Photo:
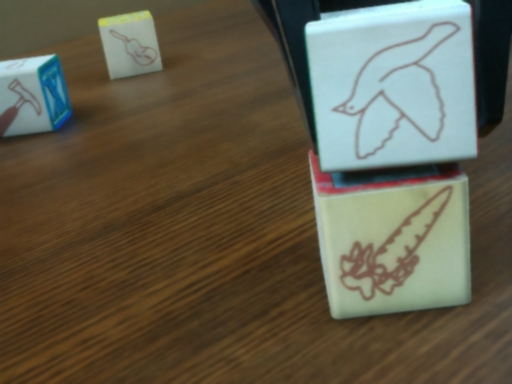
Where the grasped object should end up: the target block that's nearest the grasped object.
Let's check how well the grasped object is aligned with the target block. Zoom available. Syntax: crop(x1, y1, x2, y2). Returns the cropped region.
crop(222, 20, 512, 310)
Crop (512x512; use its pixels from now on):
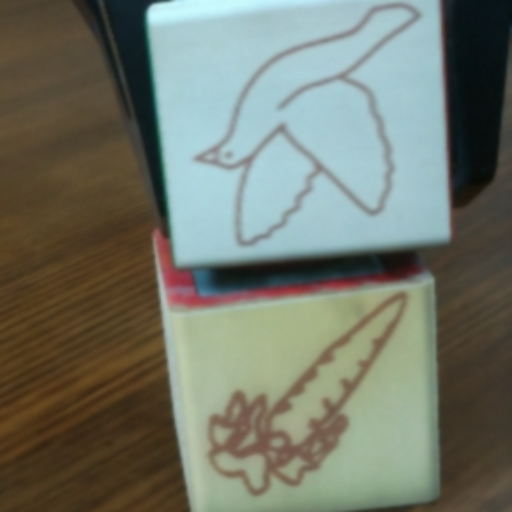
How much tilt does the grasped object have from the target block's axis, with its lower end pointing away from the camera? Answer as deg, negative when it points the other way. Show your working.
Lower end at (306, 229)
20 mm back along its center line: (293, 64)
If it were straight, that would be at (295, 68)
The difference has a component of 4.3 px further from the camera
At about 2.06 px/mm, that's 4.3 / 2.06 = 2.1 mm
Its top leans asin(2.1 / 20) = 6° that way, so its lower end points nearer to the camera
So: -6
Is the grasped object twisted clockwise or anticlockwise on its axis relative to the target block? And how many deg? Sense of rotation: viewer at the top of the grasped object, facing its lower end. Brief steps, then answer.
Across its lower end, its midline runs from (180, 241) to (436, 217)
Matched to the target block, that would run from (181, 246) to (433, 213)
So it's rolled about 8° clockwise
So: 8 deg clockwise
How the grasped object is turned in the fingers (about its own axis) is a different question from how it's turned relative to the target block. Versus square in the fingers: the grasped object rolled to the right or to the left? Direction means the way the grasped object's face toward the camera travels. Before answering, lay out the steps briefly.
Across its lower end, its midline runs from (180, 241) to (436, 217)
Square in the fingers, that would run from (180, 245) to (433, 214)
So it's rolled about 7° to the left
So: left
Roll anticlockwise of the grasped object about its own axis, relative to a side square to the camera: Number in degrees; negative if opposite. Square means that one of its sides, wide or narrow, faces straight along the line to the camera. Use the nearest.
1
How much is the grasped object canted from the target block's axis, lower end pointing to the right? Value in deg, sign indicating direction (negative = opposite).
1
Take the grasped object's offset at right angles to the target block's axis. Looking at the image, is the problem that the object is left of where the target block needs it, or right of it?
It's right of it.
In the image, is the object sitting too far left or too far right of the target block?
Right
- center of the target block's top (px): (281, 250)
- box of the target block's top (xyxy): [150, 195, 439, 314]
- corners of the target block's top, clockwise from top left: (150, 225), (377, 195), (439, 279), (168, 314)
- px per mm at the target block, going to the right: 8.3
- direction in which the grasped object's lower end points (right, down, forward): [0.13, 0.95, 0.29]
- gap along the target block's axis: 2.1 mm
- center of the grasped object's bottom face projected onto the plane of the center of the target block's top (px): (307, 246)
